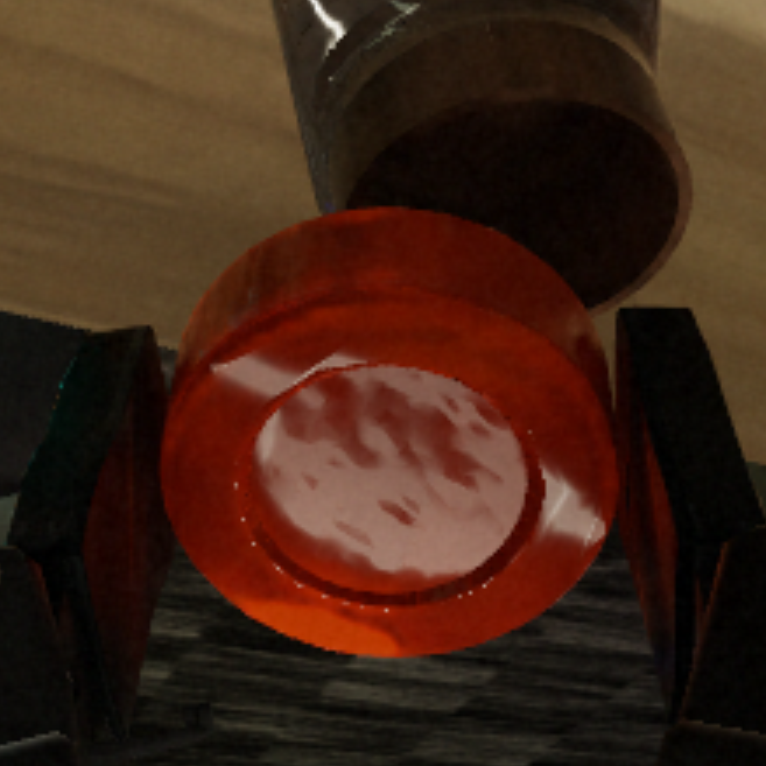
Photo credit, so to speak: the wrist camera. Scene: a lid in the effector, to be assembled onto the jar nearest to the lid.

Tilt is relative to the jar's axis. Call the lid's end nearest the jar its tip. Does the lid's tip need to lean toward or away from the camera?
It needs to lean toward the camera.

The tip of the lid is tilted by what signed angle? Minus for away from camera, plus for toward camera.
-20°

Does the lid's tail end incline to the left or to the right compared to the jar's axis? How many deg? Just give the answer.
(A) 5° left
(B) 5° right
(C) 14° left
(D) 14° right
A

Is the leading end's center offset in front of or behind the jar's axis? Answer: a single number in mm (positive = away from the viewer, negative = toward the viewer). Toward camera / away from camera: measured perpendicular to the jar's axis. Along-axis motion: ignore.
7

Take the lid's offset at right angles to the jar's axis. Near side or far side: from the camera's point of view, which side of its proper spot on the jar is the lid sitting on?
Far side
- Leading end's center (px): [392, 402]
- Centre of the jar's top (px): [520, 224]
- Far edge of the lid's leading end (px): [428, 569]
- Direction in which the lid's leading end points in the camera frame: [0.01, -0.54, 0.84]
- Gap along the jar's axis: 13 mm
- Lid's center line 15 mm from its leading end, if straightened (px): [413, 525]
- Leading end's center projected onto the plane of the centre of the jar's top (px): [375, 305]
